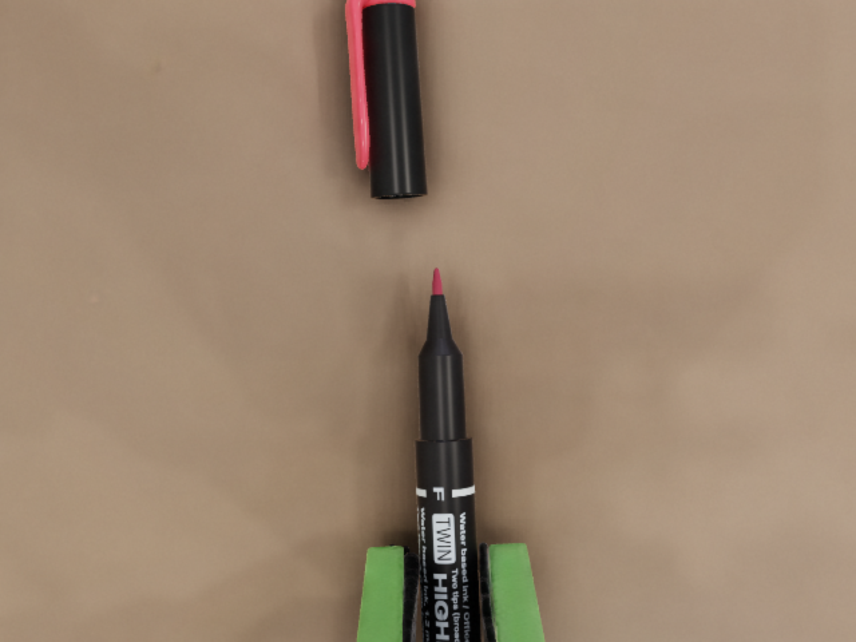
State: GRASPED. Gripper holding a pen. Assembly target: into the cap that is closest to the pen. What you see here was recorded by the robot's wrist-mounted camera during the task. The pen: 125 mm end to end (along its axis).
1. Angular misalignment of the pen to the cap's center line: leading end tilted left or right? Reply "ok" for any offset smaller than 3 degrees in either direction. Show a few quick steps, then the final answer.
Leading end at [436, 267]
50 mm back along its center line: [447, 538]
If it were straight, that would be at [452, 530]
The difference has a component of 5.4 px left
At about 5.35 px/mm, that's 5.4 / 5.35 = 1.0 mm
Its rear end leans asin(1.0 / 50) = 1° that way, so its leading end points right
Final answer: ok

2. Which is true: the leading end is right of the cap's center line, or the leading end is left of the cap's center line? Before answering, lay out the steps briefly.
Leading end at [436, 267], cap at [399, 197]
Gap along the axis ≈ 13.6 mm
Pushed straight in, it lands at [432, 193]
Its miss has a component of 32.8 px right
Scale that way ≈ 5.37 px/mm
Offset = 32.8 / 5.37 = 6.1 mm
Final answer: Right

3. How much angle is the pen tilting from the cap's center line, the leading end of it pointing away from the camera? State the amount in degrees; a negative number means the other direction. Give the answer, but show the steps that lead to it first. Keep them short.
Leading end at [436, 267]
50 mm back along its center line: [447, 538]
If it were straight, that would be at [452, 530]
The difference has a component of 9.4 px towards the camera
At about 1.74 px/mm, that's 9.4 / 1.74 = 5.4 mm
Its rear end leans asin(5.4 / 50) = 6° that way, so its leading end points away from the camera
Final answer: 6

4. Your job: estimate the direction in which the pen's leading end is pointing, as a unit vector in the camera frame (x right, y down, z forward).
[-0.04, -1.00, 0.03]

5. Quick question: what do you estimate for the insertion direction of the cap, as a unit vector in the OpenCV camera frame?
[-0.06, -1.00, -0.07]
